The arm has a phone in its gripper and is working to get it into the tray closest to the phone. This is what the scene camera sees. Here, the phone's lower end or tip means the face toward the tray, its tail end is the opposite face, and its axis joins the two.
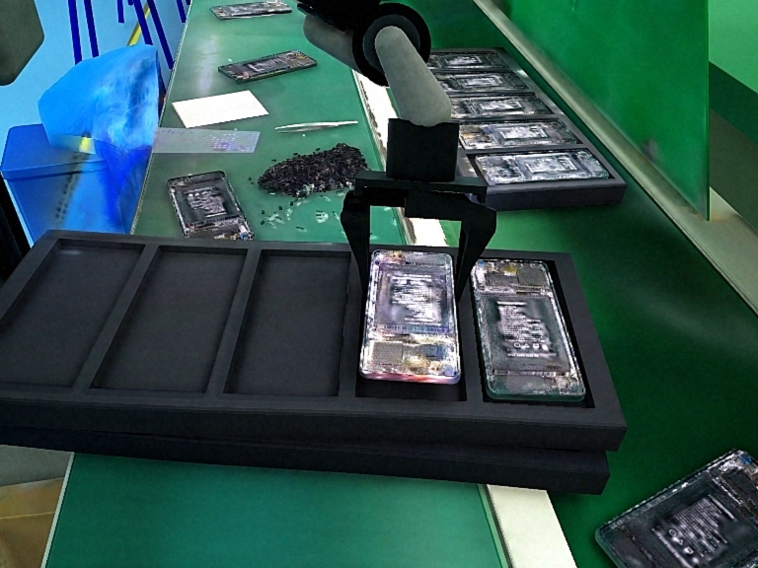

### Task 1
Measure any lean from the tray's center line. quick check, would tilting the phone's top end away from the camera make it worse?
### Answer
yes

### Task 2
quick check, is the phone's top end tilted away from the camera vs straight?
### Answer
yes

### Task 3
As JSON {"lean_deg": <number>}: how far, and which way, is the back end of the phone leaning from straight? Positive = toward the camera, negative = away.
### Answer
{"lean_deg": -3.7}
